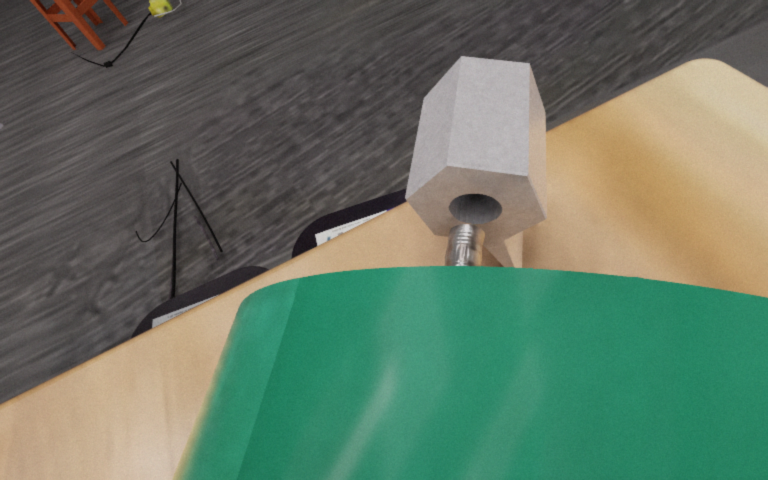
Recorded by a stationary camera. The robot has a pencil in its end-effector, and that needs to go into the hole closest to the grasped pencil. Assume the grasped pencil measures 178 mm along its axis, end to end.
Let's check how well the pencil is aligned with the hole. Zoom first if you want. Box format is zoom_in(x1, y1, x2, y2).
zoom_in(390, 140, 530, 280)
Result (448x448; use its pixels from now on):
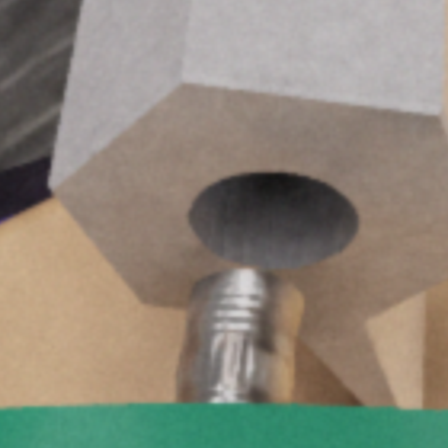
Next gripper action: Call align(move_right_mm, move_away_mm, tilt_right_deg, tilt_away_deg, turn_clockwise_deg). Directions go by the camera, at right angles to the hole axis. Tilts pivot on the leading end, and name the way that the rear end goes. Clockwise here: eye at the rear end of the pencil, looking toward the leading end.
align(1.3, 1.3, 1, 0, 0)
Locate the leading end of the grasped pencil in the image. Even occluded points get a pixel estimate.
(246, 300)
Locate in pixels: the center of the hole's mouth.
(271, 222)
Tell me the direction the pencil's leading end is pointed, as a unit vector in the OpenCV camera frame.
[0.19, -0.85, 0.49]
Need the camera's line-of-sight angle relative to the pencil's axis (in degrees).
58 degrees
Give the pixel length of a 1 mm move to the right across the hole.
13.9
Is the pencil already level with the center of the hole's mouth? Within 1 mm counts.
no
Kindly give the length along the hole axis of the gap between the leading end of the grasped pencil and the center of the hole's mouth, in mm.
7.7 mm
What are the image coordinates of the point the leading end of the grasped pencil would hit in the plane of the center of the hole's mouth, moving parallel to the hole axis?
(254, 211)
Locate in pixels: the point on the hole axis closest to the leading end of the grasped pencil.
(263, 310)
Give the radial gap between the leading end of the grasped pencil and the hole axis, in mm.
1.8 mm
